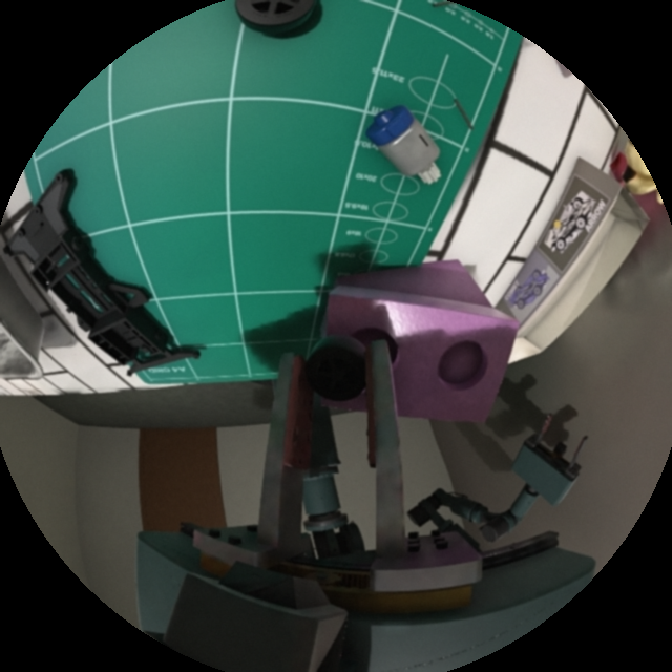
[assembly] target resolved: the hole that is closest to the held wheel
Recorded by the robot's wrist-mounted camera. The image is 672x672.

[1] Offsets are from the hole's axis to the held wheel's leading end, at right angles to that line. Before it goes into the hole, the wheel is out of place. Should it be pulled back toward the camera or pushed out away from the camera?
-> Pushed out

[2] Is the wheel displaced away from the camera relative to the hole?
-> No

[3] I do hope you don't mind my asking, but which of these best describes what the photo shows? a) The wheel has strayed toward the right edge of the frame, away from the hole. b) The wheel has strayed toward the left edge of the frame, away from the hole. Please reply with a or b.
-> b
